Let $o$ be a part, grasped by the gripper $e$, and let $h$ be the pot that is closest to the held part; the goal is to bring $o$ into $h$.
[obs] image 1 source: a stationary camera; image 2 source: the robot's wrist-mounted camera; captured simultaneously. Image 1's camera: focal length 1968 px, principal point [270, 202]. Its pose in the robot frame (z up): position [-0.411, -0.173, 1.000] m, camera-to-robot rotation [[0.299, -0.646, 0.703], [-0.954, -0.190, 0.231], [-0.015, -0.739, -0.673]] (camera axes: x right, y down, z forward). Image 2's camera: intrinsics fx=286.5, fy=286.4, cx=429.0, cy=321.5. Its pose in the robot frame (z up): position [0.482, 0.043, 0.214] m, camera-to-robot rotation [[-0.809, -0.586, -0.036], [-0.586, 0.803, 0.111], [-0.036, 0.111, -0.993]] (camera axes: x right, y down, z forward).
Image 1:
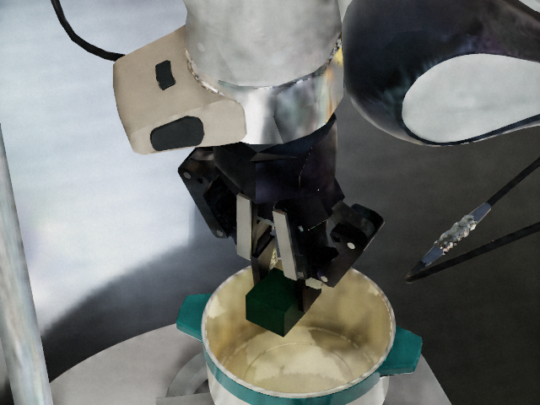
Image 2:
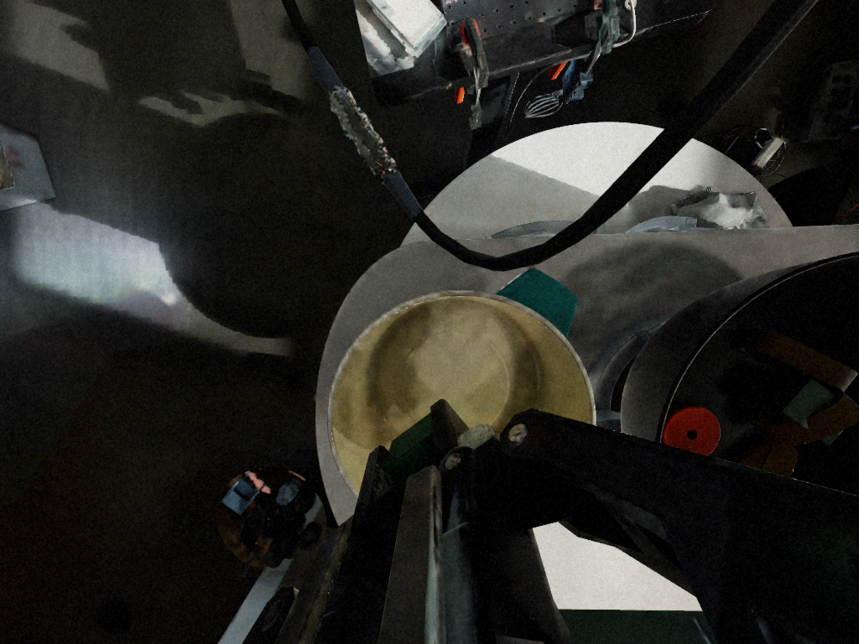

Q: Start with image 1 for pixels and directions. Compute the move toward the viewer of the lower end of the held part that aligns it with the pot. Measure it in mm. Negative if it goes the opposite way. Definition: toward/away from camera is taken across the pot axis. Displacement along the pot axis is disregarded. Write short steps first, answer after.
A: Image 1: leading end at [278, 313], pot at [298, 322]
Image 2: leading end at [438, 449], pot at [459, 425]
Let g be the gap along the axis, d the offset away from image 1's camera, and s the offset to the right in image 1
s ≈ -13.0 mm
In image 1 it looks 6.0 mm out along the axis: 0.7 g + 0.72 d + 0.01 s = 6.0
In image 2 it looks -11.3 mm across the axis (right is positive): -0.89 d + 0.45 s = -11.3
Solving: g = 2.5 mm, d = 6.1 mm
Final answer: 6.1
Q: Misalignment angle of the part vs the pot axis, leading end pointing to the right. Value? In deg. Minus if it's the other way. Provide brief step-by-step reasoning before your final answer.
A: Leading end at [278, 313]
20 mm back along its center line: [278, 291]
If it were straight, that would be at [277, 291]
The difference has a component of 0.5 px to the right
At about 1.56 px/mm, that's 0.5 / 1.56 = 0.3 mm
Its back end leans asin(0.3 / 20) = 1° that way, so its leading end points to the left
Final answer: -1
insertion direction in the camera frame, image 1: [0.02, 0.74, 0.67]
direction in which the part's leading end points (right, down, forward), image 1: [0.00, 0.74, 0.67]
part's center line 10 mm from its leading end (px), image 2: [438, 461]
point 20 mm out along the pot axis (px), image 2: [462, 449]
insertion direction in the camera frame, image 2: [0.04, -0.11, 0.99]
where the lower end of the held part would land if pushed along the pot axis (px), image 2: [438, 446]
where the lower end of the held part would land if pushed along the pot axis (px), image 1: [278, 316]
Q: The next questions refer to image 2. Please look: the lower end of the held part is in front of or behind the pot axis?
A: behind
